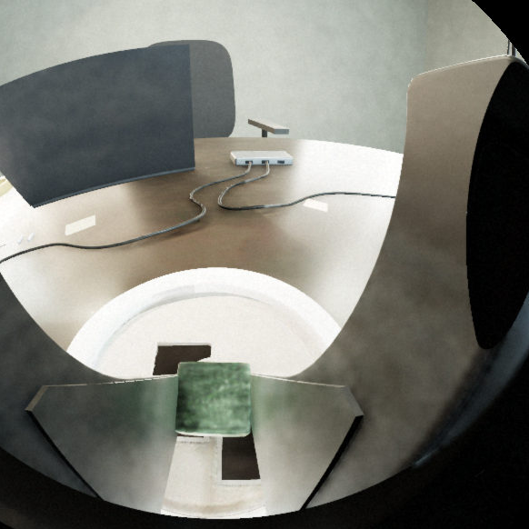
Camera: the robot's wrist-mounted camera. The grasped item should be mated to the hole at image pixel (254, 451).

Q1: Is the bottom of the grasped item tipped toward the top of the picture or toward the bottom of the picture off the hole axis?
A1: up

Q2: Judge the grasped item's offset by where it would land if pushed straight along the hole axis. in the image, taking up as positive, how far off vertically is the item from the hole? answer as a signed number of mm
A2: +21.4 mm

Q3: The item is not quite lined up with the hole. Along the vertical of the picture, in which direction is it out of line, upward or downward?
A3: Upward

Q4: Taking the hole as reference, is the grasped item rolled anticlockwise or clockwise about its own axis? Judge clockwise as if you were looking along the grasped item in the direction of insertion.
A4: clockwise
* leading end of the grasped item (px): [215, 407]
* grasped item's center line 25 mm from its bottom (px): [213, 398]
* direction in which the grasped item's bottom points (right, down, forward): [0.06, 0.57, 0.82]

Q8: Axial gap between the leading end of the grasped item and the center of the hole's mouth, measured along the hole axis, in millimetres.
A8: Unclear when looking along the axis: probably 7 to 21 mm. A side view would help.
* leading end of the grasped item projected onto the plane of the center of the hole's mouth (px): [215, 413]
